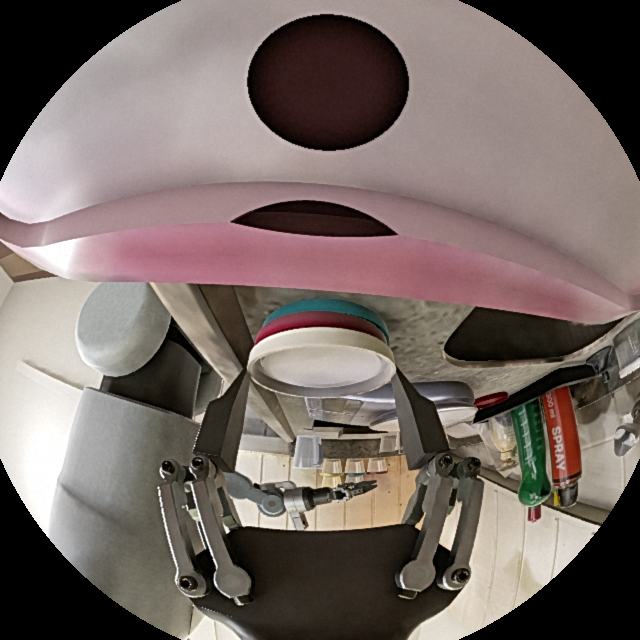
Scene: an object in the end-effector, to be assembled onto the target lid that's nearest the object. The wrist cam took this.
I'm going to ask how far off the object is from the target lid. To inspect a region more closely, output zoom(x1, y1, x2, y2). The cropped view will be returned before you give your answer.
zoom(160, 210, 410, 460)
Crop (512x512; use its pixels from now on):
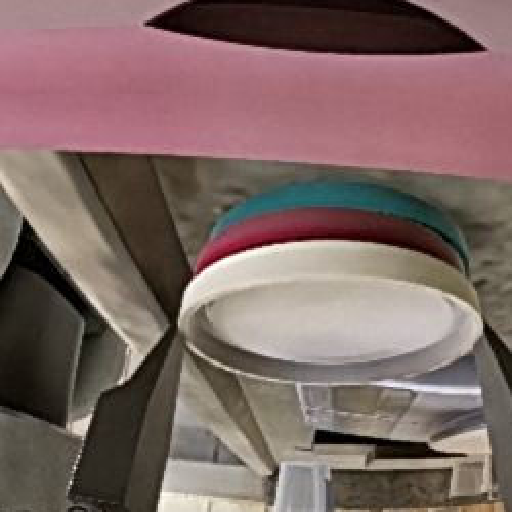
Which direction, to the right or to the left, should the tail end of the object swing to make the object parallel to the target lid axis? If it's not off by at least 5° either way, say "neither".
neither
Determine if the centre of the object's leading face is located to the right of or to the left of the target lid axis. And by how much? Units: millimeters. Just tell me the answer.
Right, 0.5 mm
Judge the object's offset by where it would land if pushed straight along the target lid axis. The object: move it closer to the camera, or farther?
Farther
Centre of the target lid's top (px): [329, 308]
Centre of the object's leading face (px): [331, 315]
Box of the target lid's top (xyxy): [192, 235, 467, 352]
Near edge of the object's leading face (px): [333, 237]
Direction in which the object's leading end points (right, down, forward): [0.00, -0.83, 0.56]
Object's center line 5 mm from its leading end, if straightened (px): [330, 332]
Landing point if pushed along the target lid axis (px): [331, 298]
